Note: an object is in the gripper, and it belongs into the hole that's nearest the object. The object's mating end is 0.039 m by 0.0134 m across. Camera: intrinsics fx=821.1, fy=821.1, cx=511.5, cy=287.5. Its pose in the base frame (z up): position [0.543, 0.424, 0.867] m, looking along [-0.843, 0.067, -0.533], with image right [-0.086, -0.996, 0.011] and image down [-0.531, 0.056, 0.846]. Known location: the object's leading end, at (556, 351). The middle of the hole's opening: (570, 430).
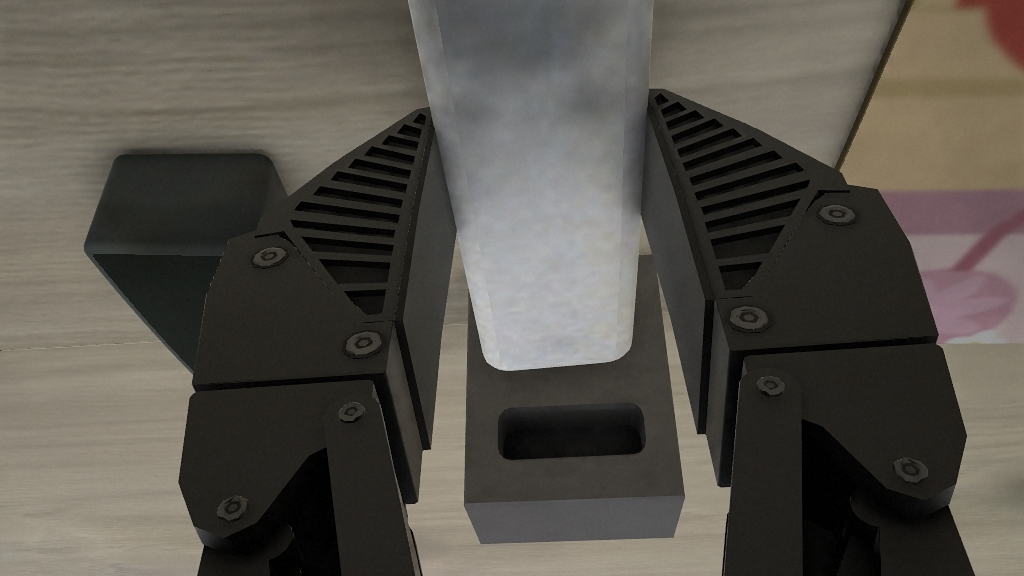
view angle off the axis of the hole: 22°
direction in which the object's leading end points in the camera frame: [0.08, 0.60, 0.80]
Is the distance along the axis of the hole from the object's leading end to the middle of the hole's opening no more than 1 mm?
no
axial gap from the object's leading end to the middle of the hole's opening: 21 mm
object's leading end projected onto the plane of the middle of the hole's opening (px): (559, 384)
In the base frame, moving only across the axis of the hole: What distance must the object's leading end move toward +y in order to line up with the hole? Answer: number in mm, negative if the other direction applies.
-3
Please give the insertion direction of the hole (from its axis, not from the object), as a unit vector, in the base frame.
[-1.00, 0.00, 0.00]
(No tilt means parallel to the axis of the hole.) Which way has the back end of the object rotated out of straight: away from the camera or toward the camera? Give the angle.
Away from the camera, 5°
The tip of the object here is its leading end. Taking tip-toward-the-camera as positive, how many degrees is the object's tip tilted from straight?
5 degrees
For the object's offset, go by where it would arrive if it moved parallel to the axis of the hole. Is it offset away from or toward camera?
Away
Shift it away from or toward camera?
Toward
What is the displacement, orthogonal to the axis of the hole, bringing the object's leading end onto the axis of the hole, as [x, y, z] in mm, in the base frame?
[0.0, -2.5, 14.3]
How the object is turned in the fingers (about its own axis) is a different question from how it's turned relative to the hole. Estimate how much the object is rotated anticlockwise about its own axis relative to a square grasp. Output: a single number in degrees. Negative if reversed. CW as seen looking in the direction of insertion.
1
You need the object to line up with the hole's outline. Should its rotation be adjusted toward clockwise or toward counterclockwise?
It should be adjusted toward clockwise.
